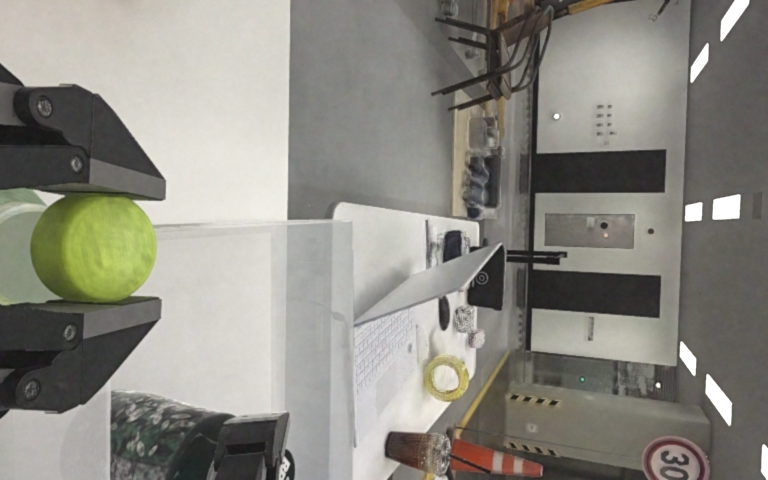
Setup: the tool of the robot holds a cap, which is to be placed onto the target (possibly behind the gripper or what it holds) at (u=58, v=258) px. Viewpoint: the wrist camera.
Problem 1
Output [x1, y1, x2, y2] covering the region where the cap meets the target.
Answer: [0, 180, 220, 400]
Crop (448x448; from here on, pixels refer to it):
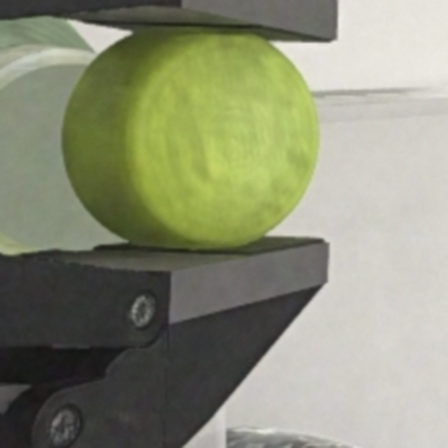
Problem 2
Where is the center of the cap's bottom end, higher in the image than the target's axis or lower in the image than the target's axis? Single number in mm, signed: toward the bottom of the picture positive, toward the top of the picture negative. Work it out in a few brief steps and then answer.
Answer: Leading end at [176, 137], target at [119, 160]
Gap along the axis ≈ 4.0 mm
Pushed straight on, it lands at [156, 136]
Its miss has a component of 26.2 px toward the top of the picture
Scale that way ≈ 7.28 px/mm
Offset = 26.2 / 7.28 = 3.6 mm
Final answer: -3.6
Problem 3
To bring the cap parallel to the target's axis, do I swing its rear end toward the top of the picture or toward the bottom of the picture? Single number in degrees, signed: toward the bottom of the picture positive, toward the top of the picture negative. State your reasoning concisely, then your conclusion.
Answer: Leading end at [176, 137]
10 mm back along its center line: [226, 137]
If it were straight, that would be at [229, 139]
The difference has a component of 1.7 px toward the top of the picture
At about 7.43 px/mm, that's 1.7 / 7.43 = 0.2 mm
Its rear end leans asin(0.2 / 10) = 1° that way, so its leading end points toward the bottom of the picture
Final answer: 1
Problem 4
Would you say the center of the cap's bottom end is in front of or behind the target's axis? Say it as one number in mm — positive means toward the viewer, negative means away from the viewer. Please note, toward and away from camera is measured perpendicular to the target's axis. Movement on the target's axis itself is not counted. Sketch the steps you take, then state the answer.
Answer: Leading end at [176, 137], target at [119, 160]
Gap along the axis ≈ 4.0 mm
Pushed straight on, it lands at [156, 136]
Its miss has a component of 34.3 px away from the viewer
Scale that way ≈ 6.88 px/mm
Offset = 34.3 / 6.88 = 5.0 mm
Final answer: -5.0
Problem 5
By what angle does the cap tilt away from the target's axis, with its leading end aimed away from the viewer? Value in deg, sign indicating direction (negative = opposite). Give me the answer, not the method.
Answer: 3
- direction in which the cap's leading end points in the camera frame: [-0.91, 0.00, 0.41]
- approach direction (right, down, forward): [-0.93, -0.03, 0.37]
